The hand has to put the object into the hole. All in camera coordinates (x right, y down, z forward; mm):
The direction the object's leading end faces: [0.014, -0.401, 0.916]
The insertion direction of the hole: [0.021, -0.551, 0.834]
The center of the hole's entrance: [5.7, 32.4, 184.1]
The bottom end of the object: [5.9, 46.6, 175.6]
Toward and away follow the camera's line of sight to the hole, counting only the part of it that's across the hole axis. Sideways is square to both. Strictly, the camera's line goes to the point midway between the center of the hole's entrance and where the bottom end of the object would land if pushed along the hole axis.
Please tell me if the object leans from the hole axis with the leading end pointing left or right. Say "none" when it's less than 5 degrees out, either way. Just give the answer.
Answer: none
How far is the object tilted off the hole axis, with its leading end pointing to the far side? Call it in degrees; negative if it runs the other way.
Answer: 10
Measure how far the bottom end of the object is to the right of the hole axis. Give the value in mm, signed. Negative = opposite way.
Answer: 0
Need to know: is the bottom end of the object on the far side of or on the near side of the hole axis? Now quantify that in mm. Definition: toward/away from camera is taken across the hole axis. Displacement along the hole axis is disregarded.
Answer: Far side, 7 mm
